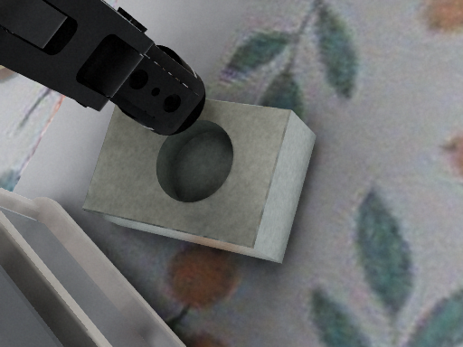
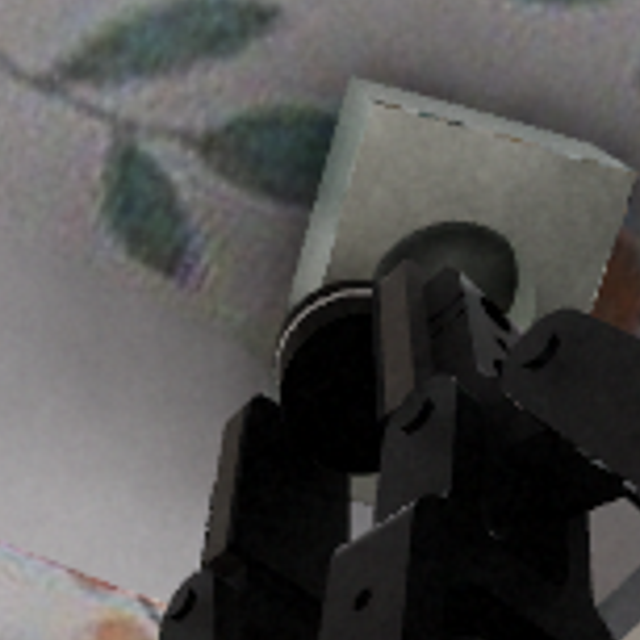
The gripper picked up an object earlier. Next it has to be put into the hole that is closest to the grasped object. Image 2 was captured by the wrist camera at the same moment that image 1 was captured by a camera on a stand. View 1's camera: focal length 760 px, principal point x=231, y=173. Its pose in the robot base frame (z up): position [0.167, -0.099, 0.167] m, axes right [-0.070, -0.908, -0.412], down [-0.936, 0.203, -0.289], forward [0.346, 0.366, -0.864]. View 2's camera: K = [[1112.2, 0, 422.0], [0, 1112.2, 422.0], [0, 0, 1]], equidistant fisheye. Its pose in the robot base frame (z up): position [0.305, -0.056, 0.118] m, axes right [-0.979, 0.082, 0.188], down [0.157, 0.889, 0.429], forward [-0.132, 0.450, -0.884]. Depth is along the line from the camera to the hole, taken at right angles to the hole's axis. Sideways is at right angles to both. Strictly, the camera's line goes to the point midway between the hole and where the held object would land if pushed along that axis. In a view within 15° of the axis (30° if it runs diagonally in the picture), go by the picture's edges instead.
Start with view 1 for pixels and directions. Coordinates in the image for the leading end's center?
x=174, y=102
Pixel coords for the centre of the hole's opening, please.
x=193, y=160
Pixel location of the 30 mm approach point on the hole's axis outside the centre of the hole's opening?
x=153, y=133
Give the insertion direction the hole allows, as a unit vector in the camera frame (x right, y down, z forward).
[0.41, 0.29, 0.86]
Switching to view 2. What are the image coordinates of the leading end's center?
x=351, y=350
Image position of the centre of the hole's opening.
x=451, y=305
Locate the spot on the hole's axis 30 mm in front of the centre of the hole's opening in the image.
x=491, y=369
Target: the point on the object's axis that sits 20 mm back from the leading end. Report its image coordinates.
x=368, y=396
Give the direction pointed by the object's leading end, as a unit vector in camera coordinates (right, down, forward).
[-0.19, -0.42, 0.89]
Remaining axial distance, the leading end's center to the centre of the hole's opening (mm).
10.4 mm
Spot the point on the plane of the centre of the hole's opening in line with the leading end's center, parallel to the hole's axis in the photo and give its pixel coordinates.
x=344, y=329
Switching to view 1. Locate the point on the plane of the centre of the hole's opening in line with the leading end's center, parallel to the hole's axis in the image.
x=187, y=112
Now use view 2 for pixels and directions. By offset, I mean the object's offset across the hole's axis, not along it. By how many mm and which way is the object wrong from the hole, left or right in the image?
19.3 mm left
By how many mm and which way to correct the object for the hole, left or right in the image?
19.3 mm right
